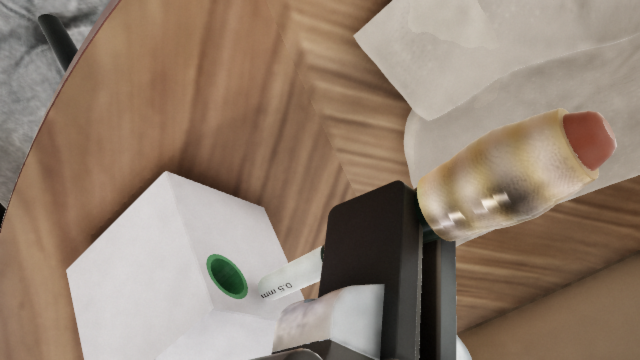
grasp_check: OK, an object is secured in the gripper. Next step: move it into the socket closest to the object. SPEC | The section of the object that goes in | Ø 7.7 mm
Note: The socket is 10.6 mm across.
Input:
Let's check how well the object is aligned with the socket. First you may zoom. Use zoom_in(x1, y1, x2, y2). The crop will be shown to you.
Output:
zoom_in(180, 180, 330, 330)
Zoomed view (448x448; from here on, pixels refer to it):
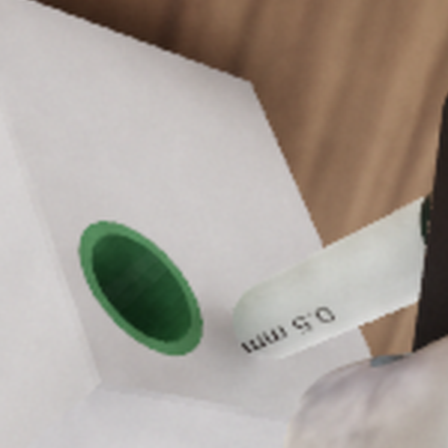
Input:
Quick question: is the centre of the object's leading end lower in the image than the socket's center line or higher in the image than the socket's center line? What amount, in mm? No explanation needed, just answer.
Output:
8.5 mm lower
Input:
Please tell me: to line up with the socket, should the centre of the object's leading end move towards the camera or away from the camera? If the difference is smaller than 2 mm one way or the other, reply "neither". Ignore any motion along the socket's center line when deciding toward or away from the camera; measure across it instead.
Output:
Towards
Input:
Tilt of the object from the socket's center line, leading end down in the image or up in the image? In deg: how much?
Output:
11 deg up
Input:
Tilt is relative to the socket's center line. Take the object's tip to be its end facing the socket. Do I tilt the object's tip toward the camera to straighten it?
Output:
Yes.
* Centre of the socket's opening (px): (141, 287)
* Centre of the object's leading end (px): (251, 328)
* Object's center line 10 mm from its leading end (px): (333, 290)
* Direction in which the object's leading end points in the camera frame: [-0.71, 0.41, 0.57]
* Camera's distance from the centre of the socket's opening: 16.4 cm
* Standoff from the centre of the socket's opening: 1.7 mm
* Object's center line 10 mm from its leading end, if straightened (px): (334, 259)
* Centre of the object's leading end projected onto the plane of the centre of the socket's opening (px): (238, 340)
